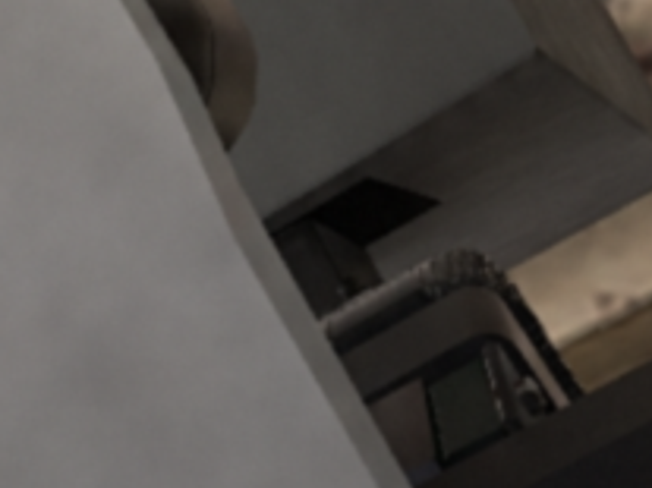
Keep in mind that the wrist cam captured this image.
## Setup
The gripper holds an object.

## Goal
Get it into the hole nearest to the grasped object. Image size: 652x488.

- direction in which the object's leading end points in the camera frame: [-0.40, -0.87, 0.27]
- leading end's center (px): (259, 276)
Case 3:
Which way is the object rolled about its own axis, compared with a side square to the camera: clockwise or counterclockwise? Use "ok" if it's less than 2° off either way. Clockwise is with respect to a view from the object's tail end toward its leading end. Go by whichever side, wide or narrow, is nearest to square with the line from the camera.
counterclockwise
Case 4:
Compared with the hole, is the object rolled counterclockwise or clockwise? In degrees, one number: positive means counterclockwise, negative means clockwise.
-8
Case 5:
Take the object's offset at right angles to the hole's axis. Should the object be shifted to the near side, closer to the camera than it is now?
Yes
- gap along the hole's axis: 0 mm
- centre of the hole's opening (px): (324, 239)
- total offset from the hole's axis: 10 mm
